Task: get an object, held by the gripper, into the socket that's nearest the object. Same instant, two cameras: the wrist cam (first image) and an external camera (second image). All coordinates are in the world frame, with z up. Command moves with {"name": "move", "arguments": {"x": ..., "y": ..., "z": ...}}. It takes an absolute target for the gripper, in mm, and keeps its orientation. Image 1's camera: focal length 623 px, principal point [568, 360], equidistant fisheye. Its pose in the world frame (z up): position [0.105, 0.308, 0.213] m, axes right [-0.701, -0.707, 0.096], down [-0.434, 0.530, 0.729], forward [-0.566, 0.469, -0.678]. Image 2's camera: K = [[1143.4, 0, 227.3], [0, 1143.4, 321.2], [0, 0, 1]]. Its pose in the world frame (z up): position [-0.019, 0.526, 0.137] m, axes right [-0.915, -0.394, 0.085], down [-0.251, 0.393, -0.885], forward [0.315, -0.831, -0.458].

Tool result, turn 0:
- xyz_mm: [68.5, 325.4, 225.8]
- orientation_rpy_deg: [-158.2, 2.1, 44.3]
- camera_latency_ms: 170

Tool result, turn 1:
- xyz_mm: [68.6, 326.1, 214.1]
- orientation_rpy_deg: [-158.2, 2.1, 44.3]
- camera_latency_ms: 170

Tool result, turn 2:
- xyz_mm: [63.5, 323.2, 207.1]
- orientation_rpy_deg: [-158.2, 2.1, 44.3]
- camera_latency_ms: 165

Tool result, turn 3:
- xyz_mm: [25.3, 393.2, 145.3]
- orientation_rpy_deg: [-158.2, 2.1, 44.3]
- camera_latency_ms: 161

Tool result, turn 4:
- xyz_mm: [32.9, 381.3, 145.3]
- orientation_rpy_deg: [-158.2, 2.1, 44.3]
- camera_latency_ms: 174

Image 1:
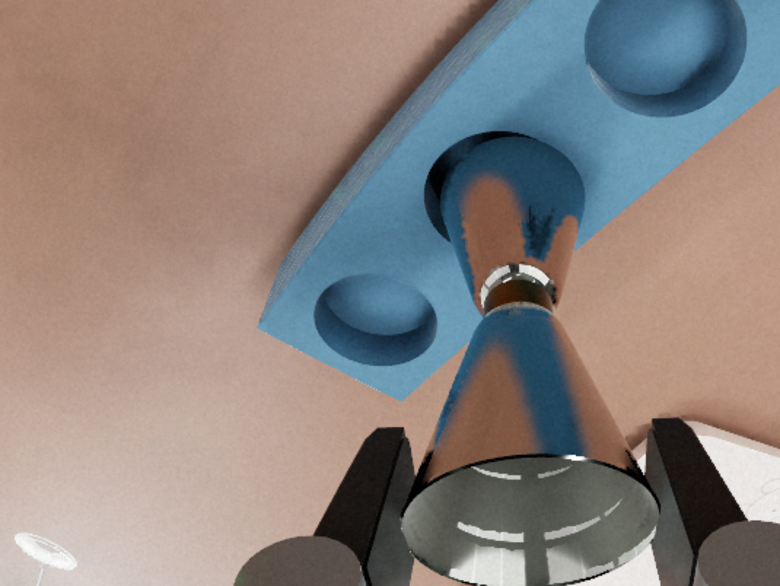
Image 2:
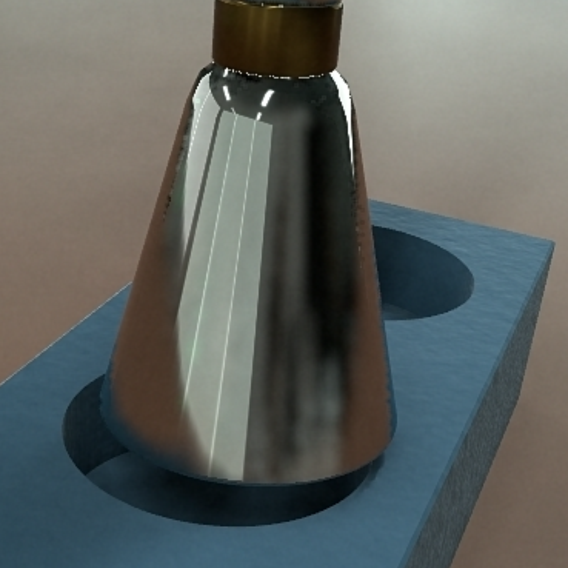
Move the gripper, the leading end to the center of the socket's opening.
{"name": "move", "arguments": {"x": 36.1, "y": 384.6, "z": 141.7}}

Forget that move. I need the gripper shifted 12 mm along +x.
{"name": "move", "arguments": {"x": 44.9, "y": 381.3, "z": 145.3}}

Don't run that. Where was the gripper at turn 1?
[68.6, 326.1, 214.1]
